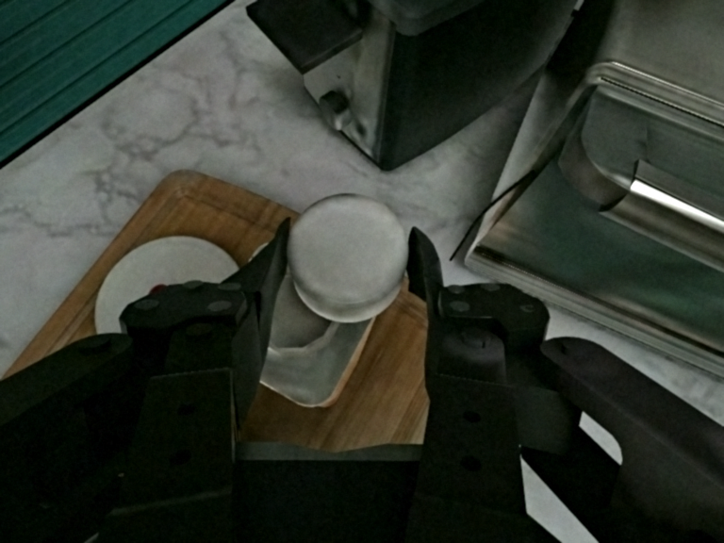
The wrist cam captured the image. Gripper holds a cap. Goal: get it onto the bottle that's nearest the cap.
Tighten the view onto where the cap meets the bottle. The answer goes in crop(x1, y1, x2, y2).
crop(160, 110, 470, 420)
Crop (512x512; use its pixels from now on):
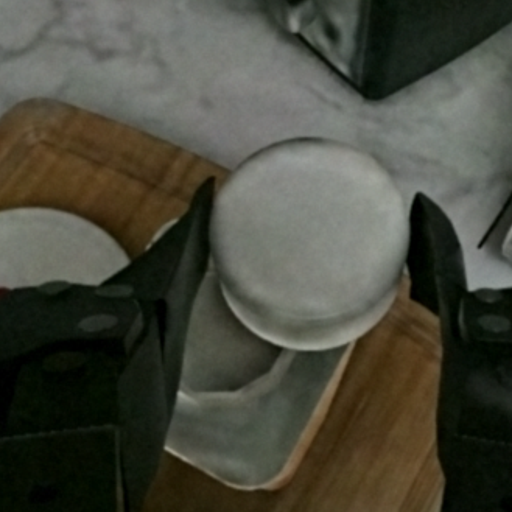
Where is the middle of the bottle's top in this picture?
(216, 319)
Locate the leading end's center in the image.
(310, 260)
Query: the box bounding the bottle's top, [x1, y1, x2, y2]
[136, 244, 296, 399]
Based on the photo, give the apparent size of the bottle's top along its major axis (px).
163
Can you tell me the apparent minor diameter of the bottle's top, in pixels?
154
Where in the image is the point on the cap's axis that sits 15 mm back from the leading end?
(311, 237)
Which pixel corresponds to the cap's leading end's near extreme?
(326, 350)
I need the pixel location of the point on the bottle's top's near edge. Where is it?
(227, 399)
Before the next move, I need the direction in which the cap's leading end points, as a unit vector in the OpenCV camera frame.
[-0.03, 0.31, 0.95]
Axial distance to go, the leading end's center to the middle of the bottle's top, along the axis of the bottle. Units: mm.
3.9 mm
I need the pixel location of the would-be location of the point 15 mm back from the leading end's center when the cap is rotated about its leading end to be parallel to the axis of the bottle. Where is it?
(311, 238)
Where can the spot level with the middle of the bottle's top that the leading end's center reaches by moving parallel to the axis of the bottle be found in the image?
(310, 265)
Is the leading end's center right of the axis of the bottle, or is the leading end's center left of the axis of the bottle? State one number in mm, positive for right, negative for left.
23.2
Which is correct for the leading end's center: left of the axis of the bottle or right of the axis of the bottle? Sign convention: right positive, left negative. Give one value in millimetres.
23.2
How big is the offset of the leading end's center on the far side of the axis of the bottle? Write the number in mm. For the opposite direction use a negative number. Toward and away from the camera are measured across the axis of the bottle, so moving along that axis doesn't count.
9.2
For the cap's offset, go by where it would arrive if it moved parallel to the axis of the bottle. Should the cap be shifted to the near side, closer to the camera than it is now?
Yes
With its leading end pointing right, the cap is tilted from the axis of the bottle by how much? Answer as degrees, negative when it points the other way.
1
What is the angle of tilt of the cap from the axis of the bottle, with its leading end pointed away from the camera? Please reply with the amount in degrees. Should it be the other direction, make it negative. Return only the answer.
0
